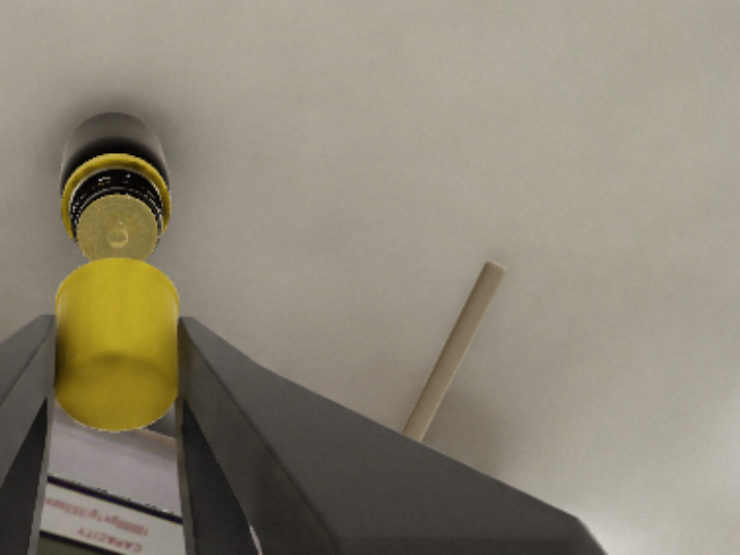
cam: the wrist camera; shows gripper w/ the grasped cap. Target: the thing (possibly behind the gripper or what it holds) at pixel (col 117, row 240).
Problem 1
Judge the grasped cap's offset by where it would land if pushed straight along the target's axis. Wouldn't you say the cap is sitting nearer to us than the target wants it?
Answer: No
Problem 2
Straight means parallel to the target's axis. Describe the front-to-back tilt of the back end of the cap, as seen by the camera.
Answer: Leaning away from the camera
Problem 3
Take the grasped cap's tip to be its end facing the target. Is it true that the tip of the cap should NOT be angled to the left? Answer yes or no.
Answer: no
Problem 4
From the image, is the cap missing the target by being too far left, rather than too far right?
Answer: Yes
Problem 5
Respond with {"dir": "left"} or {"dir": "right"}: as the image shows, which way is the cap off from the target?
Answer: {"dir": "left"}
